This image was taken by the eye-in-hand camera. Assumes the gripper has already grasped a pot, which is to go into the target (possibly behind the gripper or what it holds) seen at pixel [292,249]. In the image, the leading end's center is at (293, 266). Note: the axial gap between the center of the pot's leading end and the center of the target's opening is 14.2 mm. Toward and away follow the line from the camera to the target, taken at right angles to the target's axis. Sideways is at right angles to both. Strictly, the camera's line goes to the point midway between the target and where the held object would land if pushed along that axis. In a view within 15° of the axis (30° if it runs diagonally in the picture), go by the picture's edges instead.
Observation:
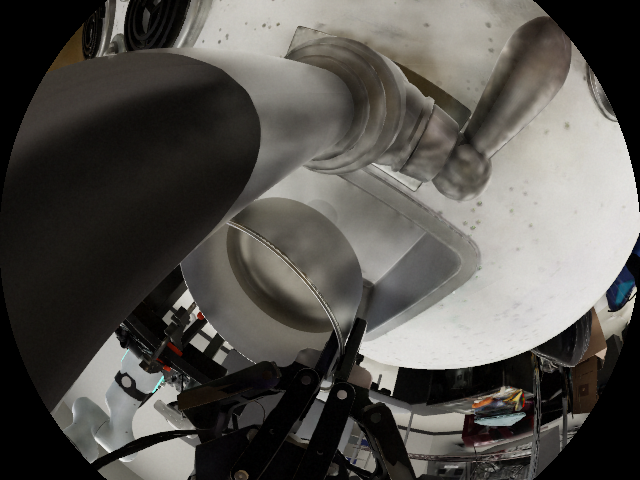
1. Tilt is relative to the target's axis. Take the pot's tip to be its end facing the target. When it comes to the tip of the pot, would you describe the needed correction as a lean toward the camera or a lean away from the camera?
Toward
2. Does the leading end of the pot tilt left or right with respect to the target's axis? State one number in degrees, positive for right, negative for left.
9
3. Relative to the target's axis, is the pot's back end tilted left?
yes
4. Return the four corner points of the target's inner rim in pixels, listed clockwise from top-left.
(200, 109), (469, 262), (358, 338), (197, 239)
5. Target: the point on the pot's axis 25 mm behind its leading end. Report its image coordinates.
(276, 283)
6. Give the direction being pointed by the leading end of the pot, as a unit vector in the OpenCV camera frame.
[0.42, -0.42, 0.80]
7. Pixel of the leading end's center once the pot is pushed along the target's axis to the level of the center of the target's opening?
(301, 254)
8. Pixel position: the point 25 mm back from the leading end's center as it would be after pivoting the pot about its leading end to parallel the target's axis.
(278, 288)
